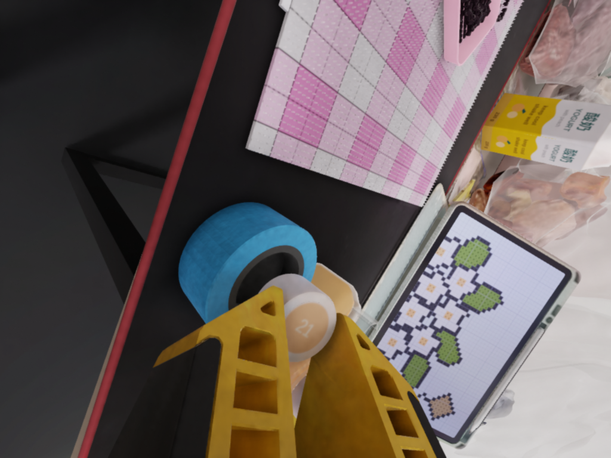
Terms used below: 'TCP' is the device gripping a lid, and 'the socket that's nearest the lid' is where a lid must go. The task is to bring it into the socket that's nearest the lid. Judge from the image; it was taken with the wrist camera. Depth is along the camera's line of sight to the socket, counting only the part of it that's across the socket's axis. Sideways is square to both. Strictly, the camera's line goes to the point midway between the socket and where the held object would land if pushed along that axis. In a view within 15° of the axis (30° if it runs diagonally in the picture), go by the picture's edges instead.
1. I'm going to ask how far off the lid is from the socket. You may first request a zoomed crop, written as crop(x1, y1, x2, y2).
crop(210, 250, 350, 390)
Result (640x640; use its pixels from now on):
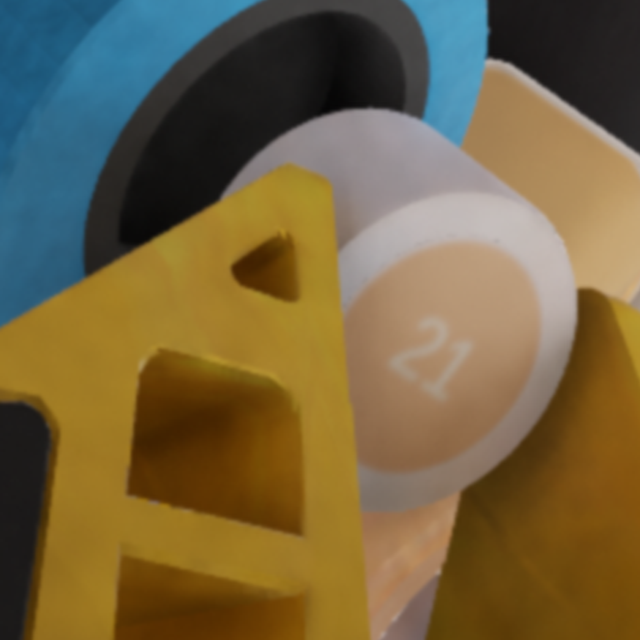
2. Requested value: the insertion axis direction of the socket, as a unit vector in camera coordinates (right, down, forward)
[-0.67, -0.42, 0.61]
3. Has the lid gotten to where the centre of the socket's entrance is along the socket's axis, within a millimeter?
no
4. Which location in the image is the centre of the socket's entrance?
(274, 165)
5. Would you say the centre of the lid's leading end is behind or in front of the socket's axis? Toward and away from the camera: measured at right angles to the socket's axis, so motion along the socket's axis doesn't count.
behind
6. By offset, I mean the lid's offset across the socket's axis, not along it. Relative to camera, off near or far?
Far
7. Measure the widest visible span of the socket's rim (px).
359
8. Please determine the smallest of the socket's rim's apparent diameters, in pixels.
208
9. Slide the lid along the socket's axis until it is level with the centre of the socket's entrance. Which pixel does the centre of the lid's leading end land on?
(274, 188)
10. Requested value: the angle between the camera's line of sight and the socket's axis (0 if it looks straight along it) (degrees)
54
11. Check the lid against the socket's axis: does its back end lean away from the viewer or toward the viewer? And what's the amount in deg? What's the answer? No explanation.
22° toward
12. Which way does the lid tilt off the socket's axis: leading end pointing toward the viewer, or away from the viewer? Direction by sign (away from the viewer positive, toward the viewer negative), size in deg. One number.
22
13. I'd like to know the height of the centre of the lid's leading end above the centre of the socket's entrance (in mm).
11
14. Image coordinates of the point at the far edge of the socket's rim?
(341, 229)
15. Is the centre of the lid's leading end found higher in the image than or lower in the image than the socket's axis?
lower
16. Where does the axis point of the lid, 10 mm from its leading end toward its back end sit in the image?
(388, 304)
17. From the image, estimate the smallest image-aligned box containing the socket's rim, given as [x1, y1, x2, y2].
[119, 11, 405, 312]
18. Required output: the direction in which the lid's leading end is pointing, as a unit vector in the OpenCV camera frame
[-0.47, -0.20, 0.86]
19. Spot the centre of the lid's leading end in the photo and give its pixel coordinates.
(341, 252)
